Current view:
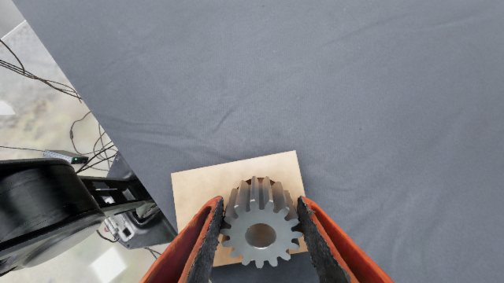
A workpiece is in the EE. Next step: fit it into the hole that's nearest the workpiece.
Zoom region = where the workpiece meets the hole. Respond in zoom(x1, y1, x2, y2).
zoom(210, 123, 370, 283)
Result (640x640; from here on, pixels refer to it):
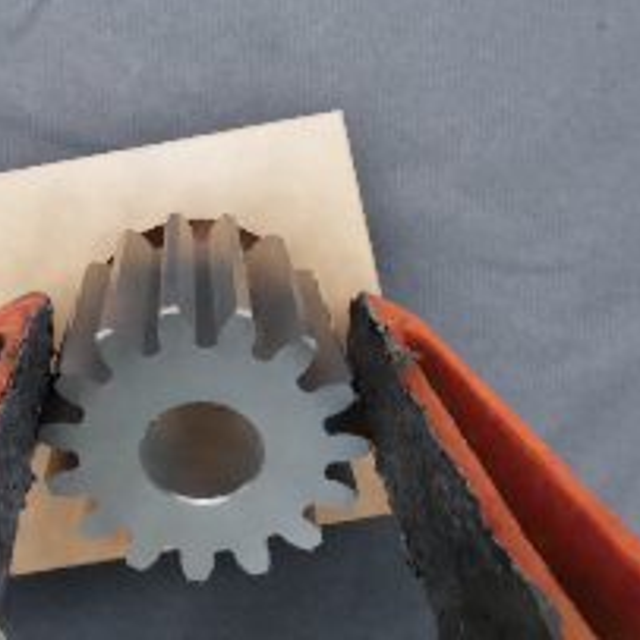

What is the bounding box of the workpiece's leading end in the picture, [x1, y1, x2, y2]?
[73, 211, 325, 430]

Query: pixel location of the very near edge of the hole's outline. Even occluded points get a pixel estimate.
(196, 217)

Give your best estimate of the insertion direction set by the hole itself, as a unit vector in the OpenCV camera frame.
[0.05, 0.10, 0.99]

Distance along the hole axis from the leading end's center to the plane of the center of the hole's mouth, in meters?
0.0101 m

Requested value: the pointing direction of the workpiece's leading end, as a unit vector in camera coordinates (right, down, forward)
[0.03, -0.24, 0.97]

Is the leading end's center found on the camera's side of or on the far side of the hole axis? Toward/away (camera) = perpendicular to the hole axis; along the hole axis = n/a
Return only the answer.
camera's side

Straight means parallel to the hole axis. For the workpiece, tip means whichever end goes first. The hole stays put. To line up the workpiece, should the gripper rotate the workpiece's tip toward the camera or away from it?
Rotate the tip 19° away from the camera.

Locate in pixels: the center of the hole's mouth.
(197, 339)

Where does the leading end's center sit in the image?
(197, 325)

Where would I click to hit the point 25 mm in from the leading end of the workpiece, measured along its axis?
(201, 452)
